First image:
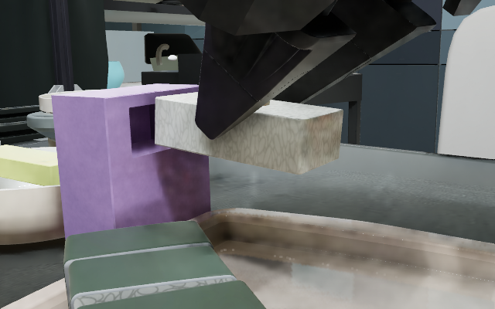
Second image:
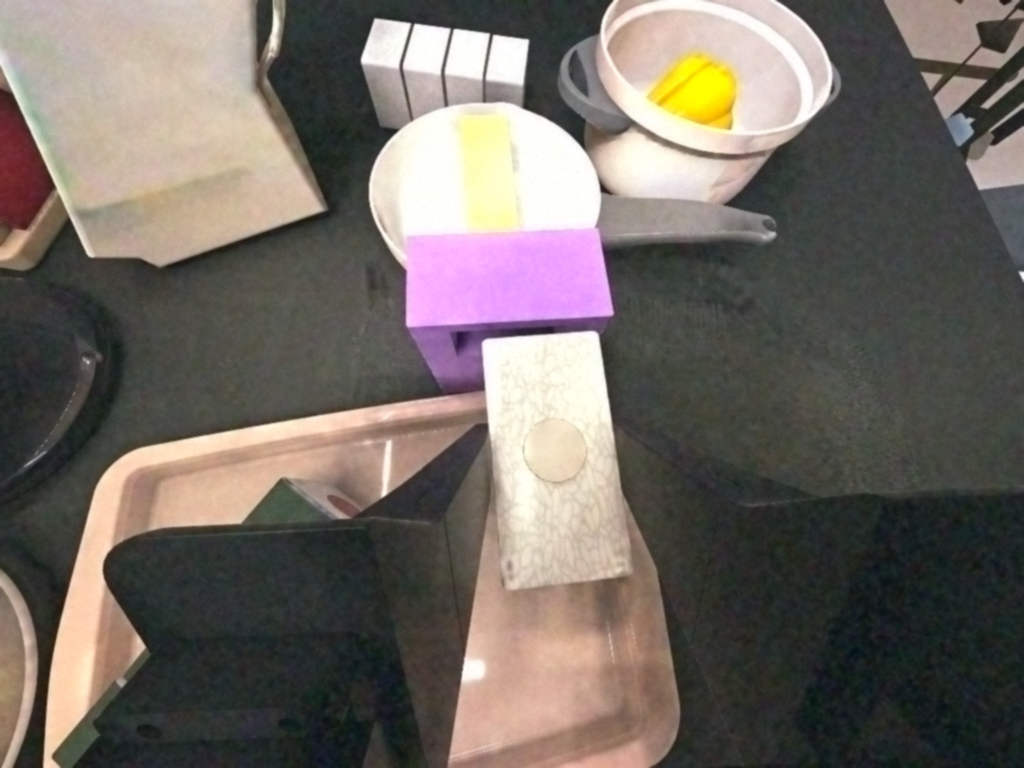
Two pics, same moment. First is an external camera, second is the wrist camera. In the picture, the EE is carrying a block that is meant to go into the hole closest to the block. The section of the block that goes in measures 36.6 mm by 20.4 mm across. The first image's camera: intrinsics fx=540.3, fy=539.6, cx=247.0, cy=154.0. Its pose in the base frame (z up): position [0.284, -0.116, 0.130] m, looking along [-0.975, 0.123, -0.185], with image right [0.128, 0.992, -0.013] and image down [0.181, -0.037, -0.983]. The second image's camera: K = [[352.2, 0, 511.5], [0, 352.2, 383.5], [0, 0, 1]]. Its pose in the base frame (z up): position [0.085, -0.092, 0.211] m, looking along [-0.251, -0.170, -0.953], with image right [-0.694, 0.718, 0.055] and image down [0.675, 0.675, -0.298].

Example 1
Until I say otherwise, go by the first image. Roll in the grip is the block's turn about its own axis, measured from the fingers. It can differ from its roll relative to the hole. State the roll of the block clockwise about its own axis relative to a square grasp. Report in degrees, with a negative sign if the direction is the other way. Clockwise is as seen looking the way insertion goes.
+4

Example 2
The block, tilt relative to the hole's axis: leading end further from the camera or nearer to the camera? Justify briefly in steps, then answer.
If it were straight, the block would be seen about 49° from end-on
It's seen about 51° from end-on
Its tail end leans 51 - 49 = 2° further from the camera, so its leading end points nearer to the camera
=> Nearer

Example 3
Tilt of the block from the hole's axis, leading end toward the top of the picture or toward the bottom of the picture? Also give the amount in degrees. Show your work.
Leading end at (180, 116)
50 mm back along its center line: (277, 132)
If it were straight, that would be at (276, 123)
The difference has a component of 9.5 px toward the bottom of the picture
At about 2.51 px/mm, that's 9.5 / 2.51 = 3.8 mm
Its tail end leans asin(3.8 / 50) = 4° that way, so its leading end points toward the top of the picture
=> Up, 4 degrees

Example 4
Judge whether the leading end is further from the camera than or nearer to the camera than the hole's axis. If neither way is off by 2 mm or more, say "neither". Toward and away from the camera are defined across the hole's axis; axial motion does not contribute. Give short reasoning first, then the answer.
The first image: leading end at (180, 116), hole at (161, 126)
The second image: leading end at (536, 344), hole at (507, 342)
Let g be the gap along the axis, d the offset away from the first image's camera, and s the offset downward in the first image
s ≈ -5.4 mm
In the first image it looks 8.0 mm out along the axis: 0.73 g + 0.68 d + 0.01 s = 8.0
In the second image it looks 9.5 mm across the axis (right is positive): 0.97 d - 0.24 s = 9.5
Solving: g = 3.2 mm, d = 8.5 mm
=> Further

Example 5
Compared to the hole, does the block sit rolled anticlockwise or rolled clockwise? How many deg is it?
Clockwise, 1 degree

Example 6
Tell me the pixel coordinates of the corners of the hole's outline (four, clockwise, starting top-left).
(128, 107), (188, 98), (190, 143), (132, 158)

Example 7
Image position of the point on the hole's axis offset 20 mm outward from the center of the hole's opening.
(197, 130)

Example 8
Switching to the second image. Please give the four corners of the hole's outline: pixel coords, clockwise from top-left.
(449, 332), (566, 325), (556, 350), (457, 356)

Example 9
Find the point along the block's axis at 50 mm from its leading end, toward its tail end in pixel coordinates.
(554, 500)

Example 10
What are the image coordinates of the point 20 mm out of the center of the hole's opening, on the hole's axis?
(512, 398)

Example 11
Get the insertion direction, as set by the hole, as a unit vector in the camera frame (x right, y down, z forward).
[-0.08, -0.95, 0.29]

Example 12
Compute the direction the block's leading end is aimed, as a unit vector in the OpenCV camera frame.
[-0.09, -0.97, 0.21]

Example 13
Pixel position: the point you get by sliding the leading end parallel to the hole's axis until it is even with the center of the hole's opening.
(535, 336)

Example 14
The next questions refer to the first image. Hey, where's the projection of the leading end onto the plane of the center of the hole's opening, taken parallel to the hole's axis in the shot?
(175, 115)
